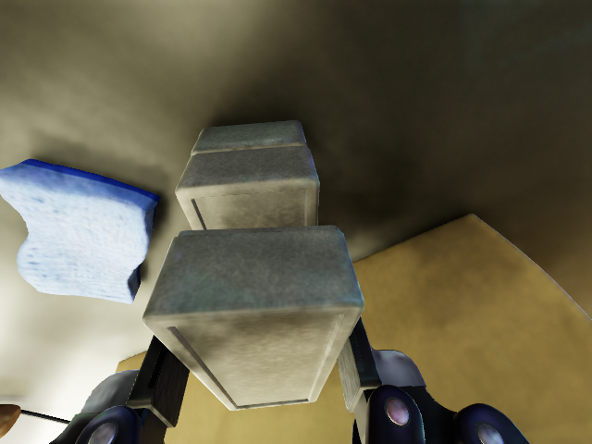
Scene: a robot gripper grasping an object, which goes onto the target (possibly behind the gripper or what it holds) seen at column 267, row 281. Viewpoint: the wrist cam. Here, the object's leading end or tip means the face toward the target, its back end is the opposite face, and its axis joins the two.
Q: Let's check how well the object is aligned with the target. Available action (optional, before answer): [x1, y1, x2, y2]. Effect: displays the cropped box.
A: [50, 80, 380, 410]
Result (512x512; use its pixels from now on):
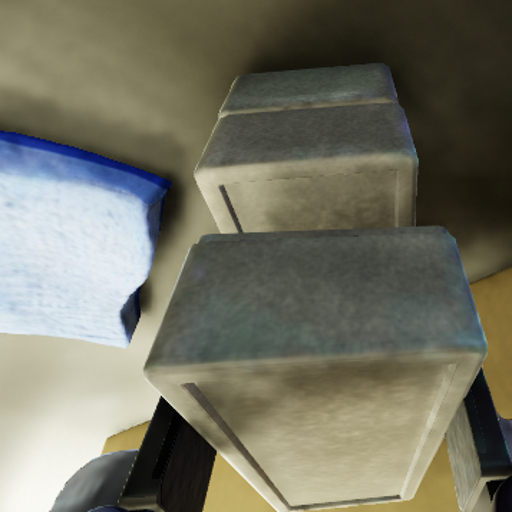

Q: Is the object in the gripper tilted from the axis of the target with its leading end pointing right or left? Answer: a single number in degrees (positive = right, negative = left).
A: 0

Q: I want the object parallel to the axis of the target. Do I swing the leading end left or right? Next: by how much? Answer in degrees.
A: 0°

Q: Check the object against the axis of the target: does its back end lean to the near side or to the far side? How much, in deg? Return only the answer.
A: Far side, 1°

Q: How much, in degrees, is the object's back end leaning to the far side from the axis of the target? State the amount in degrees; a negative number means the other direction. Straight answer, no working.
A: +1

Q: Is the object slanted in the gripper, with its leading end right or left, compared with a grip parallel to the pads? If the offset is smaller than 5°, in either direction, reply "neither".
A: neither

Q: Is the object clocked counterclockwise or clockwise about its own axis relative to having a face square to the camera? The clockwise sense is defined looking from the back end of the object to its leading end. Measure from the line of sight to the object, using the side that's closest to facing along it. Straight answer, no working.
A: Counterclockwise

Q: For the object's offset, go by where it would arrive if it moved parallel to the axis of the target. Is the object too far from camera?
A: Yes

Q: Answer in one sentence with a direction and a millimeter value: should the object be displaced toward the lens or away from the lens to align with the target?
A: It should be displaced 3.8 mm toward the lens.

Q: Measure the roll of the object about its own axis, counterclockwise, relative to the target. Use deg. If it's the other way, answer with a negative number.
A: -4

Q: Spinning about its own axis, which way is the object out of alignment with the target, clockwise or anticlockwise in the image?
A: It's out clockwise.

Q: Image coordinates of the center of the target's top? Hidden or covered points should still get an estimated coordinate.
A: (337,313)

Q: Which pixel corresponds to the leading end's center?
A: (339,363)

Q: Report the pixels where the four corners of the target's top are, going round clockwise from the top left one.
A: (185,167), (420,148), (409,382), (296,395)

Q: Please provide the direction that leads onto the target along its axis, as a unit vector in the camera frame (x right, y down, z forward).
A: [-0.10, -0.68, 0.72]

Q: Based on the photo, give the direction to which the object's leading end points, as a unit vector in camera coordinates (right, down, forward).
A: [-0.09, -0.70, 0.71]

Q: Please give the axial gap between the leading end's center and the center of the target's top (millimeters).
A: 16.2 mm

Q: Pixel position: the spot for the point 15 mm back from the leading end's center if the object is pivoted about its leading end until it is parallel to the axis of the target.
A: (340,413)

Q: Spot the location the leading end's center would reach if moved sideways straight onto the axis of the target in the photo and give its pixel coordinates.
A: (338,358)

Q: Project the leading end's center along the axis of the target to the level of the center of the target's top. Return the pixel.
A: (338,319)
